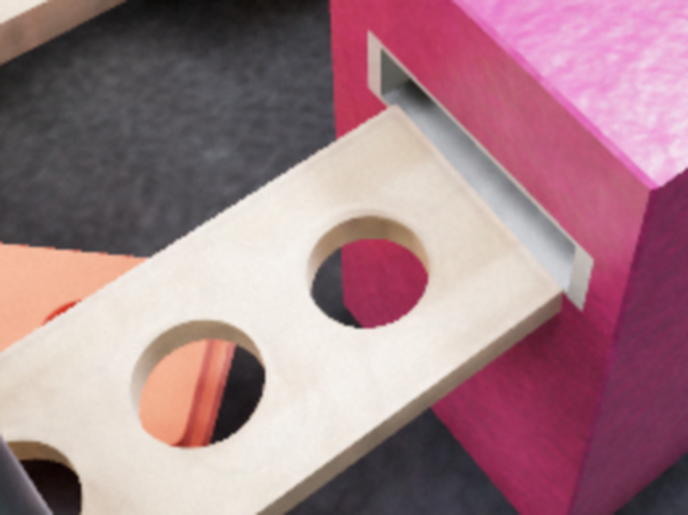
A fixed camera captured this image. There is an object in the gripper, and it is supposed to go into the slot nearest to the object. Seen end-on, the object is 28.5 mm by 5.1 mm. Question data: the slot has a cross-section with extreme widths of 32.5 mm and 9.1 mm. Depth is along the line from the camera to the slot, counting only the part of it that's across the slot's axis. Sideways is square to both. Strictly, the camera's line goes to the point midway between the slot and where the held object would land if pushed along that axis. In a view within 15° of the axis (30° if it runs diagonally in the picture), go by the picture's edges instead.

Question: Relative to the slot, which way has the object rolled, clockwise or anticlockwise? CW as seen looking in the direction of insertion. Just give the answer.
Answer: Clockwise

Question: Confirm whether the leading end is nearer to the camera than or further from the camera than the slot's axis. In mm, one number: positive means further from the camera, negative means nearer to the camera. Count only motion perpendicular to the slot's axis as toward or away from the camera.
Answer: 0

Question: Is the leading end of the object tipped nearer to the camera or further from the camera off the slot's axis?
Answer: Nearer
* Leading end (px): (477, 203)
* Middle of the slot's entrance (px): (471, 166)
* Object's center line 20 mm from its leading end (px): (321, 309)
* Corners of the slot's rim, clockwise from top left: (380, 46), (576, 246), (567, 292), (380, 96)
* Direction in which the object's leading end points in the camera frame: [0.79, -0.49, 0.36]
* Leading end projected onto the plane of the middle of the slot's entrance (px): (491, 193)
